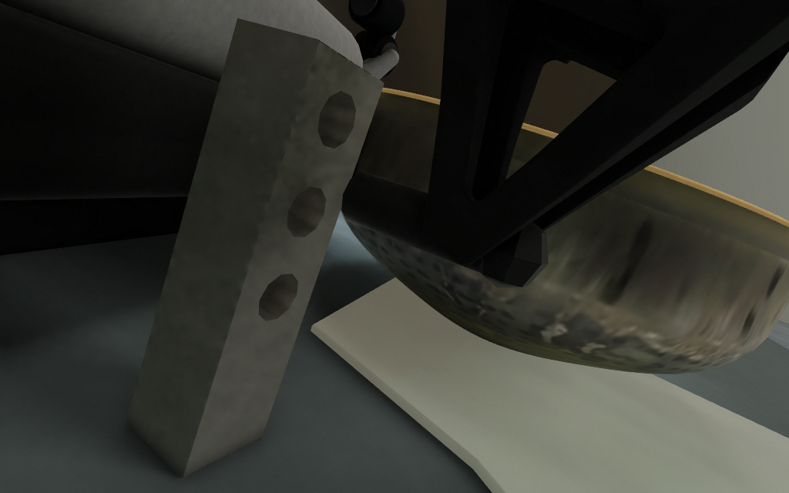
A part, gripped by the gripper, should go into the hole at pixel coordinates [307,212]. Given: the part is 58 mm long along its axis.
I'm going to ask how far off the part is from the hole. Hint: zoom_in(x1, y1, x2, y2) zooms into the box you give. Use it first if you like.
zoom_in(220, 0, 560, 340)
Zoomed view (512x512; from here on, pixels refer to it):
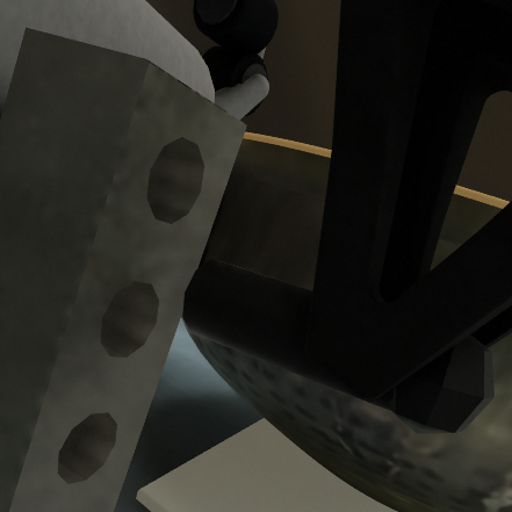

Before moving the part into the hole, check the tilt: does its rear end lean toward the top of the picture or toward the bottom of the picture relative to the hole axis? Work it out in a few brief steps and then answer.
Leading end at [207, 296]
50 mm back along its center line: [442, 381]
If it were straight, that would be at [436, 398]
The difference has a component of 18.3 px toward the top of the picture
At about 5.93 px/mm, that's 18.3 / 5.93 = 3.1 mm
Its rear end leans asin(3.1 / 50) = 4° that way, so its leading end points toward the bottom of the picture
Answer: Up

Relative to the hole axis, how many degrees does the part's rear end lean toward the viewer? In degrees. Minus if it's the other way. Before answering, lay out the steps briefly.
Leading end at [207, 296]
50 mm back along its center line: [442, 381]
If it were straight, that would be at [436, 398]
The difference has a component of 1.4 px toward the viewer
At about 1.26 px/mm, that's 1.4 / 1.26 = 1.1 mm
Its rear end leans asin(1.1 / 50) = 1° that way, so its leading end points away from the viewer
Answer: 1

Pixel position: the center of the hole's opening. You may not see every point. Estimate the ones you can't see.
[130, 320]

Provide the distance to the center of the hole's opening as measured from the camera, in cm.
14.7 cm

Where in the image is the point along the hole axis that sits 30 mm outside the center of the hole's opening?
[243, 375]

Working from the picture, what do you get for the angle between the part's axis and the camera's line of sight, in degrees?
57

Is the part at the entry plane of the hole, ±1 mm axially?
No

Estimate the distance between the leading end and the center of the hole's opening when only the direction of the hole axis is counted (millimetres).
15.6

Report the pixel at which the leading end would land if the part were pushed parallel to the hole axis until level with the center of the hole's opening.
[150, 271]

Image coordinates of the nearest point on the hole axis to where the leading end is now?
[186, 347]
